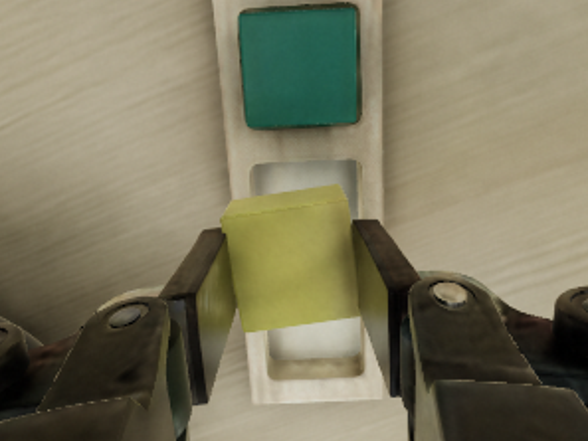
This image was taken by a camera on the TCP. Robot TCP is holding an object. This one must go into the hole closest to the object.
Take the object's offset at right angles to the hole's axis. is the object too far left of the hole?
yes
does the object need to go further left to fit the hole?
no
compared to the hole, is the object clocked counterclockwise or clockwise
counterclockwise
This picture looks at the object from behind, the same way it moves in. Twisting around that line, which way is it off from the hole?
Counterclockwise.
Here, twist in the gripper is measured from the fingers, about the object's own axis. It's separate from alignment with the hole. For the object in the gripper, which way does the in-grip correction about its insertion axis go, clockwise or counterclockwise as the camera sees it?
clockwise
